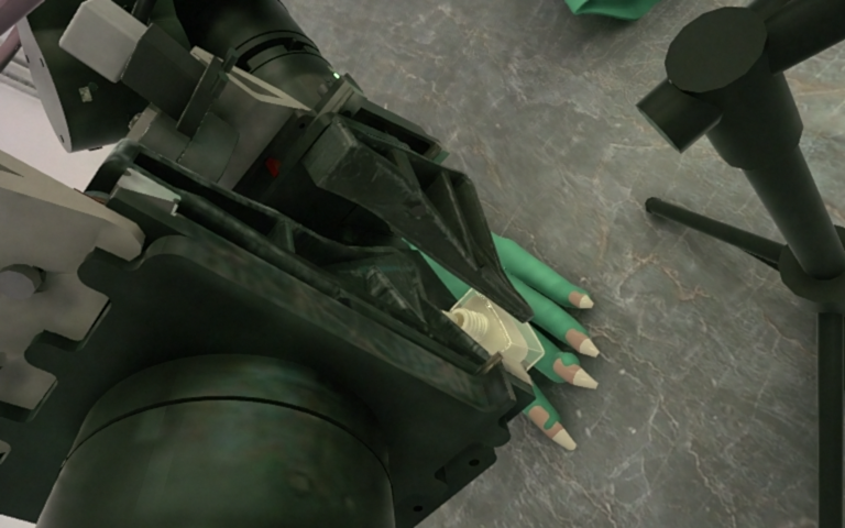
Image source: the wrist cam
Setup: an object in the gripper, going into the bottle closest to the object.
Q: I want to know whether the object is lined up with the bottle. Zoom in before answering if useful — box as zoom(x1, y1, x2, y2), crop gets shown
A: zoom(400, 260, 520, 380)
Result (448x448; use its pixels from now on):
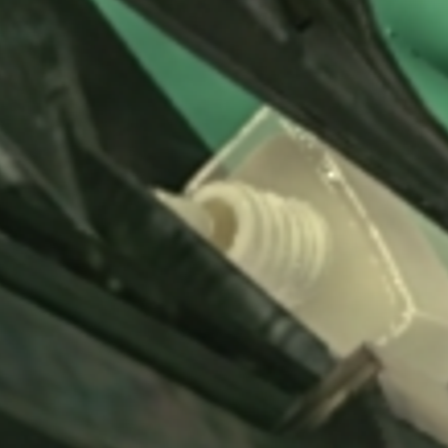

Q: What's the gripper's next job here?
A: It's lined up and straight, so push it straight in.

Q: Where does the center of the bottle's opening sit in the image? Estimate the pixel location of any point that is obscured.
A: (213, 228)

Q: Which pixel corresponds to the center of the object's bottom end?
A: (207, 227)

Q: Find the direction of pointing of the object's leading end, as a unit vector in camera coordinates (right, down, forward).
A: [0.67, 0.30, 0.68]

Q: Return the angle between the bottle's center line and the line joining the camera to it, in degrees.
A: 39.8 deg

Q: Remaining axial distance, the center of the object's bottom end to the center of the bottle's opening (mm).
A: 1 mm

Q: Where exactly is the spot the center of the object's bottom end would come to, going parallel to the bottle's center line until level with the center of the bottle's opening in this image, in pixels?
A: (214, 229)
